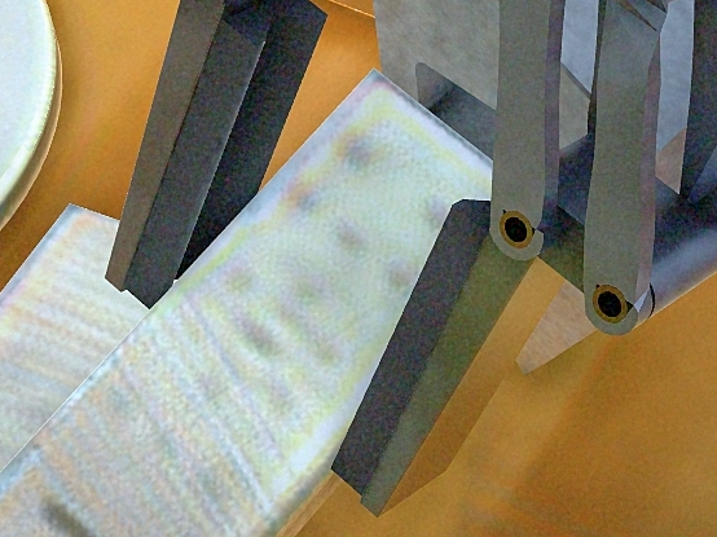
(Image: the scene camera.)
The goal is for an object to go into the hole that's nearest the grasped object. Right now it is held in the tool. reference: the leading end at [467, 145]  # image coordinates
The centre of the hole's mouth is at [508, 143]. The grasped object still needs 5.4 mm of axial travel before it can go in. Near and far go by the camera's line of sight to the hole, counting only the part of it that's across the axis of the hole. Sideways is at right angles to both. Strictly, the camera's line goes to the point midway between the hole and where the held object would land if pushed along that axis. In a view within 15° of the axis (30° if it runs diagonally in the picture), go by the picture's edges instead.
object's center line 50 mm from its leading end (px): [280, 353]
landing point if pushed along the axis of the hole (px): [487, 127]
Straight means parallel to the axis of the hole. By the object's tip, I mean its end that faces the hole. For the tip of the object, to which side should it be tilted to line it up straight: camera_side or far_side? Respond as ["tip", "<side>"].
["tip", "far_side"]
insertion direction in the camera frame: [0.68, -0.59, 0.44]
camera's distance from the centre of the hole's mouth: 42.0 cm
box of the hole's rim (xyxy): [415, 62, 604, 224]
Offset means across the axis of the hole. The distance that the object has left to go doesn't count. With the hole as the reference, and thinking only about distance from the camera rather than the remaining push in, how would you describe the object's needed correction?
Closer to the camera
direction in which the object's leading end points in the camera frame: [0.66, -0.73, 0.16]
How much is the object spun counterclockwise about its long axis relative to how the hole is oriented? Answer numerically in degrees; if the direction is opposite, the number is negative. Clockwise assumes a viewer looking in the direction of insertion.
-9.9
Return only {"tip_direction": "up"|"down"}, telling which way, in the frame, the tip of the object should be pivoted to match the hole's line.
{"tip_direction": "down"}
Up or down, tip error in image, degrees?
Up 6.3°
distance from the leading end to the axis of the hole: 4.9 mm
